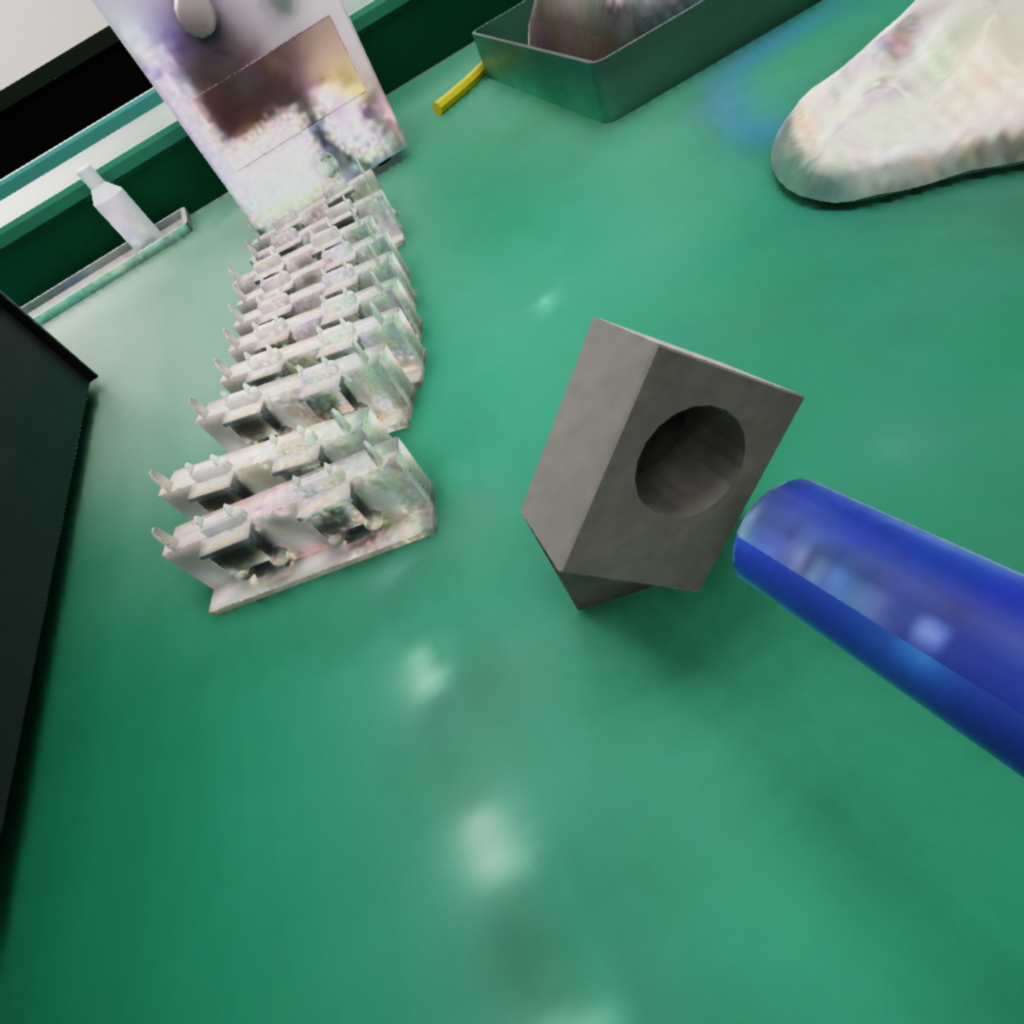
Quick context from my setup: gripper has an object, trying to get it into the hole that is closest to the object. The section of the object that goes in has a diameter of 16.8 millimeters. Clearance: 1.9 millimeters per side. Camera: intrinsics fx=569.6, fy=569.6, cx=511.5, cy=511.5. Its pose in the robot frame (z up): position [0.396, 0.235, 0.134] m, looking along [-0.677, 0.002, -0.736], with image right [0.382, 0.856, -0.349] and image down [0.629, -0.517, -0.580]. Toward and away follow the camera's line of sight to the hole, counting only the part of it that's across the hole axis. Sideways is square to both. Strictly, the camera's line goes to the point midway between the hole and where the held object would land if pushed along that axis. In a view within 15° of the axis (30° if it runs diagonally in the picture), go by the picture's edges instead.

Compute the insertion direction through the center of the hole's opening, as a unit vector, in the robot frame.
[-0.97, 0.00, -0.26]
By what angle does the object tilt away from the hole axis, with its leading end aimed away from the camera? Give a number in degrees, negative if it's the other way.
-10
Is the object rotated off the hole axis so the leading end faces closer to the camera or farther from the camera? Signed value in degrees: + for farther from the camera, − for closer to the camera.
-10
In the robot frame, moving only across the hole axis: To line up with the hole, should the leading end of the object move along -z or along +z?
+z
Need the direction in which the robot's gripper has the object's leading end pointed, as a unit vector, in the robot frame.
[-0.98, -0.17, -0.14]
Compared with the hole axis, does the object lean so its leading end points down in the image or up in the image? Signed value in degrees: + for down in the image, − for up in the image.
+6
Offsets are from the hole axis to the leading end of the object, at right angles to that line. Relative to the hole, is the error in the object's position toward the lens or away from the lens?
Away from the lens
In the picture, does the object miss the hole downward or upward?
It misses downward in the picture.
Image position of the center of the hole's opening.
[691, 464]
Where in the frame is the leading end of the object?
[771, 528]
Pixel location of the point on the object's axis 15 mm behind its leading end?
[872, 585]
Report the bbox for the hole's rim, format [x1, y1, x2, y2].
[635, 405, 744, 519]
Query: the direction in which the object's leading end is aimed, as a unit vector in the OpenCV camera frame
[-0.47, -0.44, 0.76]
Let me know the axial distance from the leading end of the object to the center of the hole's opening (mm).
19.4
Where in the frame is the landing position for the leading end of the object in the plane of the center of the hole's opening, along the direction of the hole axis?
[695, 473]
